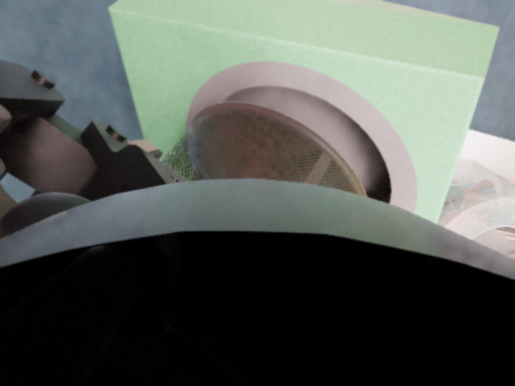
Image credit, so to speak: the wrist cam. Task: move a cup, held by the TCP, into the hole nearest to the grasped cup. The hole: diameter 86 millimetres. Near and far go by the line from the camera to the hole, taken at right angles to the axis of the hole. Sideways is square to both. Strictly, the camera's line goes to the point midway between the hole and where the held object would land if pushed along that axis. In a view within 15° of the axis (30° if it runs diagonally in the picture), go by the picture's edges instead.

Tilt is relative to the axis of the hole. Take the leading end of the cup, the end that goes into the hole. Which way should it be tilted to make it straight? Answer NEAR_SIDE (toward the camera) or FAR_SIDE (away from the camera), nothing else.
FAR_SIDE
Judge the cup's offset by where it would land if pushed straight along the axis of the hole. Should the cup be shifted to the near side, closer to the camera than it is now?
No
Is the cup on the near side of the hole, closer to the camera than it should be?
Yes
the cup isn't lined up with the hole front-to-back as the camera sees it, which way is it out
forward, toward the camera
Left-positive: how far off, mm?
3.7 mm
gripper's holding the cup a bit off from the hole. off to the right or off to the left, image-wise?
to the left
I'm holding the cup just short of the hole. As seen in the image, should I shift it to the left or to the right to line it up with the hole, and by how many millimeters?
To the right, 3.7 mm
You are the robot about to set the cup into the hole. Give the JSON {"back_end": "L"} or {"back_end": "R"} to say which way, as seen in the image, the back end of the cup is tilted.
{"back_end": "L"}
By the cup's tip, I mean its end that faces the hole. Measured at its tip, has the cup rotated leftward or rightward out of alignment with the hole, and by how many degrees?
Rightward, 2°
